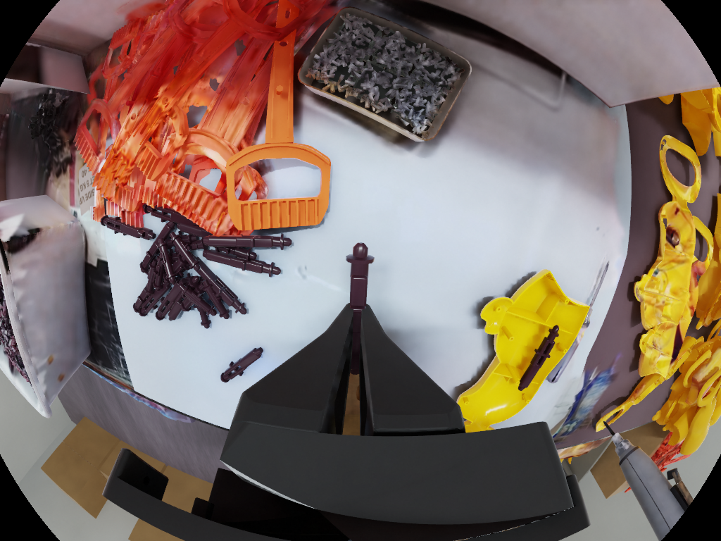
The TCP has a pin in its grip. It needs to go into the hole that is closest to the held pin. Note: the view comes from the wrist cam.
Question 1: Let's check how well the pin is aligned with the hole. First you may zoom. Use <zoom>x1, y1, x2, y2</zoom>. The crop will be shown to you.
<zoom>290, 320, 400, 430</zoom>
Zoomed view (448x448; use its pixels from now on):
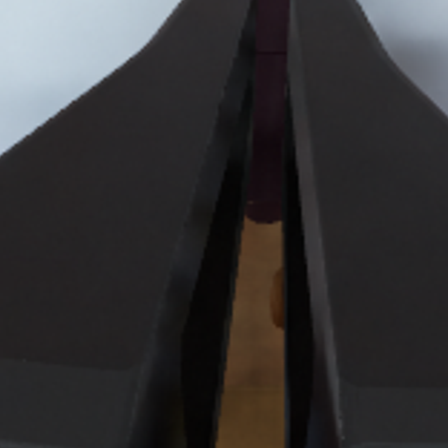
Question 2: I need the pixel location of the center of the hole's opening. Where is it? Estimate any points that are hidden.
[309, 296]
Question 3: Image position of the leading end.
[265, 211]
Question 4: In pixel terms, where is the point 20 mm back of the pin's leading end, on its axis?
[271, 79]
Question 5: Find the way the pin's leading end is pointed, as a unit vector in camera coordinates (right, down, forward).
[-0.04, 0.94, 0.33]
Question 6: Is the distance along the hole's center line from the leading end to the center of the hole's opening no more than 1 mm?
no
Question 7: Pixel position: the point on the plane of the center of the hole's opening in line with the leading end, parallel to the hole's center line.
[273, 297]
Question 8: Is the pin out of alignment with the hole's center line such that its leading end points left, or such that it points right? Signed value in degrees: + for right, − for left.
-6
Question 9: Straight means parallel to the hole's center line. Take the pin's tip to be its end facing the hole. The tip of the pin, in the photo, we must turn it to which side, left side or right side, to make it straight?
right
